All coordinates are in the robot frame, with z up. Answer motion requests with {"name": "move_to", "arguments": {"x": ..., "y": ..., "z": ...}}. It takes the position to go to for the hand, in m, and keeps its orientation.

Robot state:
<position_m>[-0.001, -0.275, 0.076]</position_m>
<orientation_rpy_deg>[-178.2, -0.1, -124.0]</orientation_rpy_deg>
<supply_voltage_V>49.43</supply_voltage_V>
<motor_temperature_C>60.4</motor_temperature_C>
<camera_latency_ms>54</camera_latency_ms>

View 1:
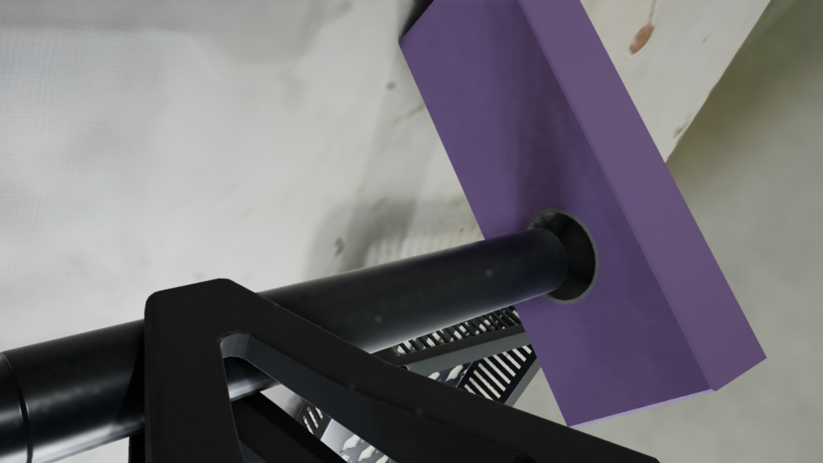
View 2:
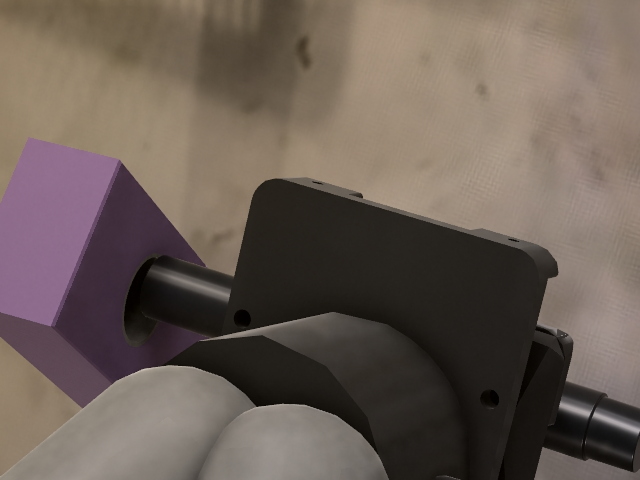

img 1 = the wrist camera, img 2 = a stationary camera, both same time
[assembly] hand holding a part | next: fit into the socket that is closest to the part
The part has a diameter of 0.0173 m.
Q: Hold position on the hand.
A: {"name": "move_to", "arguments": {"x": -0.001, "y": -0.275, "z": 0.076}}
